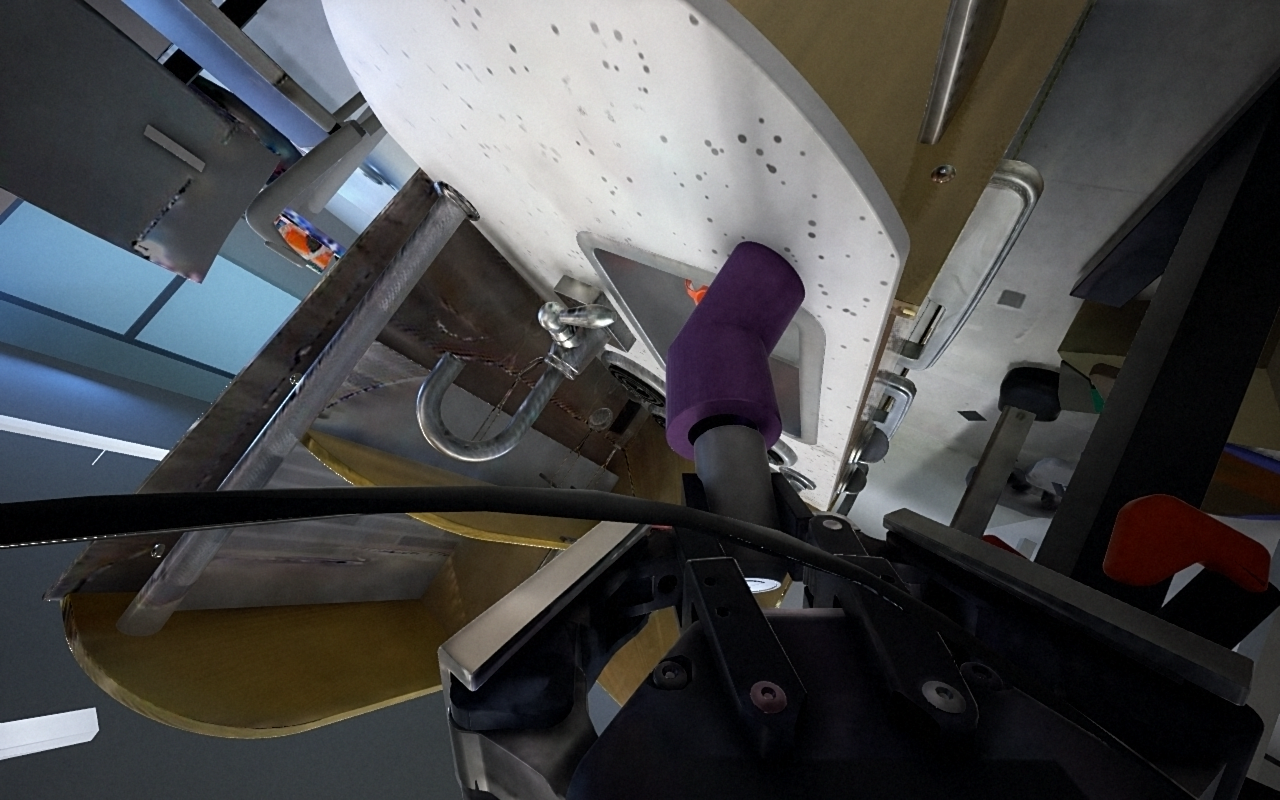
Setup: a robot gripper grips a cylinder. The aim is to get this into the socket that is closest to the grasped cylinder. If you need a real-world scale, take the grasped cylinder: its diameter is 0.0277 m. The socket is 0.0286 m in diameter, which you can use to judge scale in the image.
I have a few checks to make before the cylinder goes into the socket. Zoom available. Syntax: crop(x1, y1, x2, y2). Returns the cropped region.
crop(600, 420, 850, 670)
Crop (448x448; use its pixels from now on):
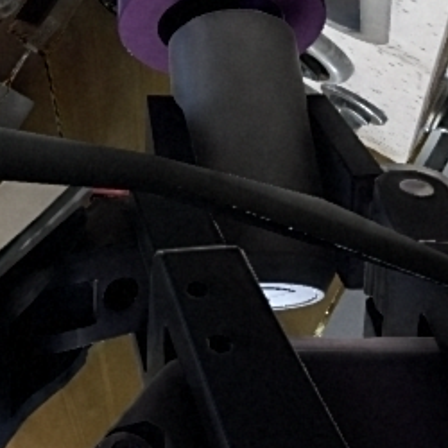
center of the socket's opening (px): [220, 27]
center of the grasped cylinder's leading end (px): [230, 36]
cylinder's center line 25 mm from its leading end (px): [243, 143]
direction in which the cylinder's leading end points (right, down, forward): [0.01, -0.81, 0.58]
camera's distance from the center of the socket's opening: 17.7 cm
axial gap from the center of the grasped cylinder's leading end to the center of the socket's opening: 4.0 mm
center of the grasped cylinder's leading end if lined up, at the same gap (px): [221, 42]
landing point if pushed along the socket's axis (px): [228, 22]
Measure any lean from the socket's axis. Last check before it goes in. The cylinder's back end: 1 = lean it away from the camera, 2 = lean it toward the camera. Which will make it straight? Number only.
2
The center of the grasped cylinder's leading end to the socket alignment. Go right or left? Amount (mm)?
1.9 mm left
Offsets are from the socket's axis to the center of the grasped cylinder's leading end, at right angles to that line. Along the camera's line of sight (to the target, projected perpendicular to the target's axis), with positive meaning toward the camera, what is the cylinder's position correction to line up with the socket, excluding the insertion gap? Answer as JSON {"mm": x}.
{"mm": -1.8}
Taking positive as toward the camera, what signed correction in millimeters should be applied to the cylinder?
-1.8 mm
